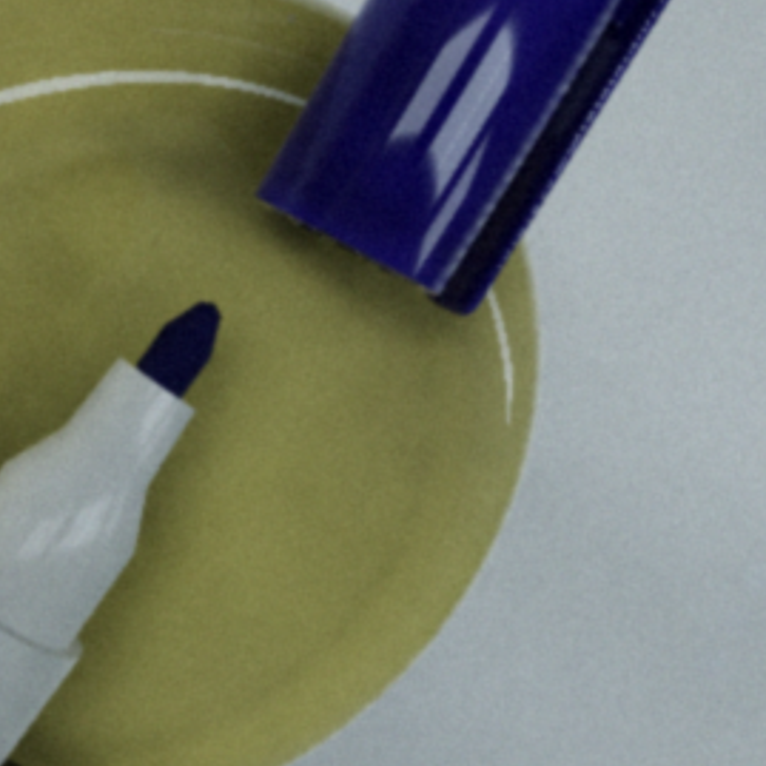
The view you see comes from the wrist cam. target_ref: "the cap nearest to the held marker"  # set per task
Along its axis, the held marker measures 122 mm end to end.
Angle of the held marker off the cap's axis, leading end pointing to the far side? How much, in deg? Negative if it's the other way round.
10
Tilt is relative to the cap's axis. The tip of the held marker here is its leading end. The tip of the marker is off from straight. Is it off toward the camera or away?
away
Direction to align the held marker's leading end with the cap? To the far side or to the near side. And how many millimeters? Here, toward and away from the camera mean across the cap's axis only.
Unclear from this view: probably between 12 mm to the near side and 11 mm to the far side. A closer look or another angle would help.
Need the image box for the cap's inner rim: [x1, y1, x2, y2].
[266, 205, 422, 289]
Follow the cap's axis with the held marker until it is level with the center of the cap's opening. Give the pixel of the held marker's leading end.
(269, 206)
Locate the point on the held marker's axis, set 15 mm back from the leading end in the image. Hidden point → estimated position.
(102, 461)
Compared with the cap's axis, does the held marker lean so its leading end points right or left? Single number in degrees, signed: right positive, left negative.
5
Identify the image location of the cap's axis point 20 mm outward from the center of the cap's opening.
(211, 467)
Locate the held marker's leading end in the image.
(214, 303)
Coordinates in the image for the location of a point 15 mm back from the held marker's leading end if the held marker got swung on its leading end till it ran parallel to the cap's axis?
(121, 466)
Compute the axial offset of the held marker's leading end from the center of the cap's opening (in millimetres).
8
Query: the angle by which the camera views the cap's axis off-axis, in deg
89
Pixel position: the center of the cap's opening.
(343, 246)
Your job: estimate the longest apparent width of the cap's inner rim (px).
176
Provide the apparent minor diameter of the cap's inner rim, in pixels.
3
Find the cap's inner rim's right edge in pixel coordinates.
(421, 288)
